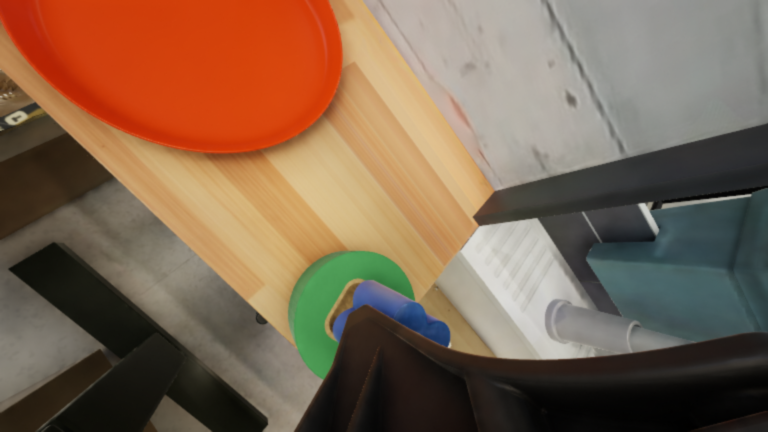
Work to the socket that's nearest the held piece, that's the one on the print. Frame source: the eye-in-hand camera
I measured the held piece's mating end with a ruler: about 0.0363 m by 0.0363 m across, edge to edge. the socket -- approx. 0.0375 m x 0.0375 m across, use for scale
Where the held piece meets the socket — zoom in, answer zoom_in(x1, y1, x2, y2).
zoom_in(240, 210, 420, 390)
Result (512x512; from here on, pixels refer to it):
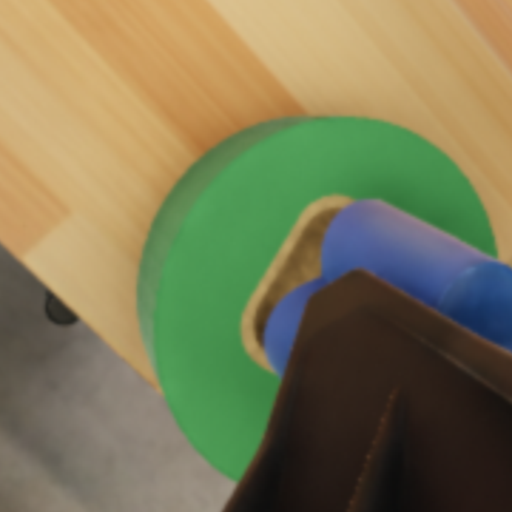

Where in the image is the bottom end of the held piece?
(371, 309)

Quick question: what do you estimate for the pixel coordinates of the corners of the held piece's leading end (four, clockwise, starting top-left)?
(357, 180), (479, 271), (384, 433), (242, 354)

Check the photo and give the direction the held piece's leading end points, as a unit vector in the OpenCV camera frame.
[-0.50, -0.03, 0.87]

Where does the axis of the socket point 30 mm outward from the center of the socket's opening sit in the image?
(398, 334)

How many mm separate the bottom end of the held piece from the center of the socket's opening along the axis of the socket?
36.4 mm

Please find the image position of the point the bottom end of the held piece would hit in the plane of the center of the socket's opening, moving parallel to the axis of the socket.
(311, 272)

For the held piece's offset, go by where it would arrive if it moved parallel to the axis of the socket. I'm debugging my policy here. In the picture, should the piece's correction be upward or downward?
Downward

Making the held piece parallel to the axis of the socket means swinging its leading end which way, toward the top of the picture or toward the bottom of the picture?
Down

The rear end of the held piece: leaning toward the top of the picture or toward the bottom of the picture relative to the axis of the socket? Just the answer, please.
Down
